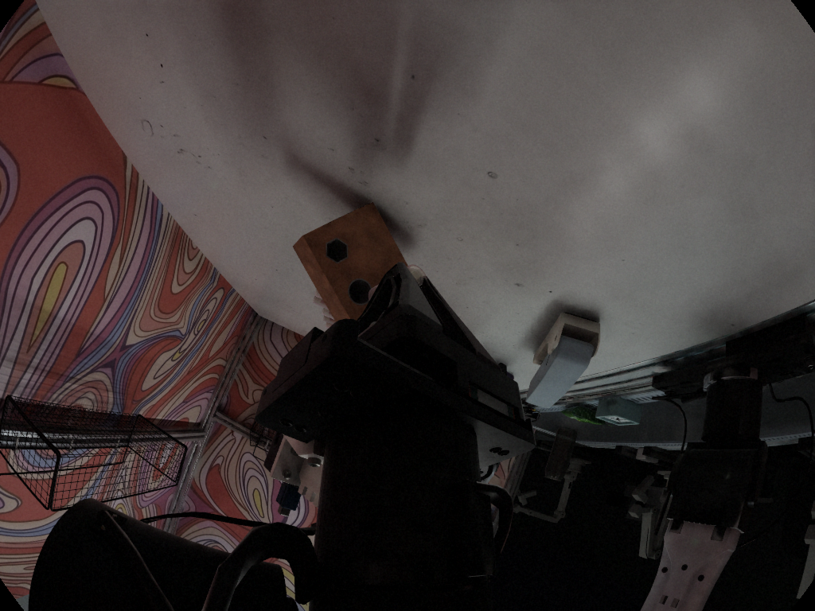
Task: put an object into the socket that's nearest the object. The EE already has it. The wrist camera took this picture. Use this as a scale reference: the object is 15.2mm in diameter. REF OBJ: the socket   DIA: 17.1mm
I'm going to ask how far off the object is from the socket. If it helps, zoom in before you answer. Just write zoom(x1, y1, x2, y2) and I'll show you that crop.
zoom(340, 250, 460, 370)
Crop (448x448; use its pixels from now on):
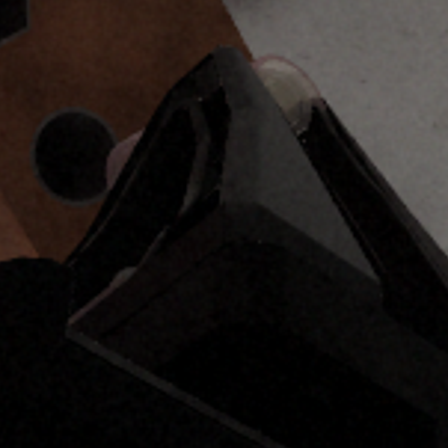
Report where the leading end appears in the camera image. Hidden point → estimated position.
(143, 182)
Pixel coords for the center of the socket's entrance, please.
(76, 156)
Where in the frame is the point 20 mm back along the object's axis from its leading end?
(218, 140)
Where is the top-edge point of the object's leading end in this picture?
(125, 140)
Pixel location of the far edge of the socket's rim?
(114, 145)
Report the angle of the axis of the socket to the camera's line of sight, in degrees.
26.0 deg
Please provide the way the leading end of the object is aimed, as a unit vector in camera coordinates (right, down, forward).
[-0.65, 0.31, 0.70]
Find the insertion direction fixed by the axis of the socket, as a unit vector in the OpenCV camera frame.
[-0.54, 0.10, 0.84]
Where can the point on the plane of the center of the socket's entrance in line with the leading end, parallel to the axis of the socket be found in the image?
(67, 202)
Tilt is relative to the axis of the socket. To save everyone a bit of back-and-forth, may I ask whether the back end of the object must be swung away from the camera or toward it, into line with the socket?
Toward
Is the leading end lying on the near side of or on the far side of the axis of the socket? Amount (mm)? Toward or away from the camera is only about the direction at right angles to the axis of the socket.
Near side, 4.7 mm
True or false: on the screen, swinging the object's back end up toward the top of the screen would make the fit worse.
True
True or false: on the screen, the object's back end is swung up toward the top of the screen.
True
